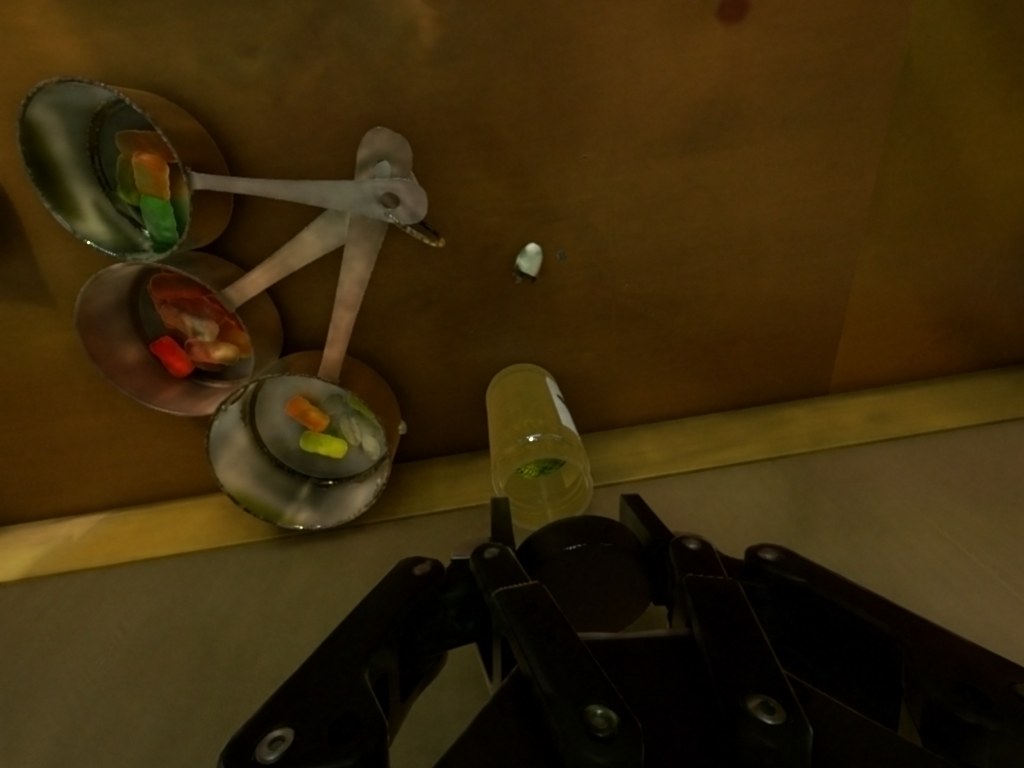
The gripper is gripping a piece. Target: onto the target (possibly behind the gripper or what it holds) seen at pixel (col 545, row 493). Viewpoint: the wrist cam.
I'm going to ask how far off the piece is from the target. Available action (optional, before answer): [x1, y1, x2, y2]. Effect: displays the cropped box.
[480, 400, 740, 660]
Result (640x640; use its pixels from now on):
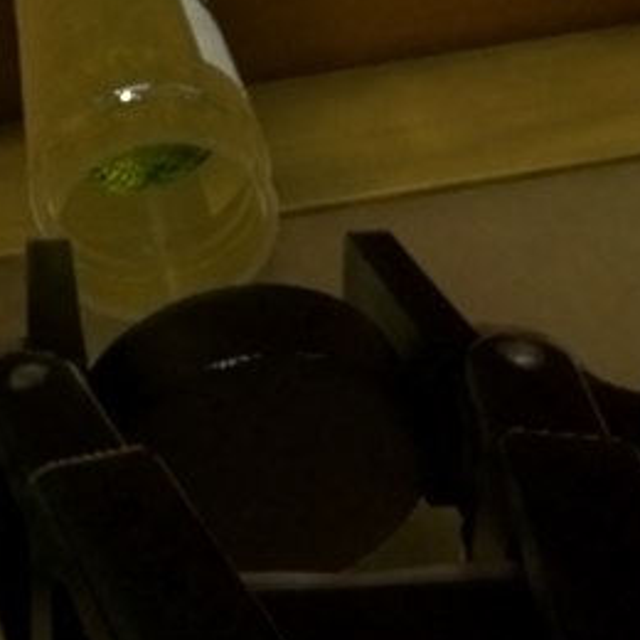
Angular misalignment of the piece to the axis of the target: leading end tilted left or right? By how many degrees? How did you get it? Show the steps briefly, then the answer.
Leading end at (238, 409)
10 mm back along its center line: (256, 474)
If it were straight, that would be at (256, 474)
The difference has a component of 0.2 px right
At about 8.05 px/mm, that's 0.2 / 8.05 = 0.0 mm
Its rear end leans asin(0.0 / 10) = 0° that way
Final answer: 0 deg
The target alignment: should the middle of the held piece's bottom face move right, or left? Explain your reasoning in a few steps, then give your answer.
Leading end at (238, 409), target at (161, 231)
Gap along the axis ≈ 34.3 mm
Pushed straight on, it lands at (191, 237)
Its miss has a component of 26.8 px right
Scale that way ≈ 6.18 px/mm
Offset = 26.8 / 6.18 = 4.3 mm
Final answer: left
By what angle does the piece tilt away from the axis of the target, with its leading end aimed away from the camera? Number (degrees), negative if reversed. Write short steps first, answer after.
If it were straight, the piece would be seen about 50° from end-on
It's seen about 50° from end-on
Its rear end leans 50 - 50 = 0°
Final answer: 0
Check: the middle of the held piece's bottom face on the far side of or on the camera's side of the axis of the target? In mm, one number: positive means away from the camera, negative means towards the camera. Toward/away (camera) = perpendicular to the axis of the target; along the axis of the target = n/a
+2.7
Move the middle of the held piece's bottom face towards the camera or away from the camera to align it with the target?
towards
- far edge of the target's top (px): (184, 317)
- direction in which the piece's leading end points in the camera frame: [-0.09, -0.43, 0.90]
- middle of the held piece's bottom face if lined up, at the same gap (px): (202, 403)
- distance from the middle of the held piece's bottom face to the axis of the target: 5.1 mm
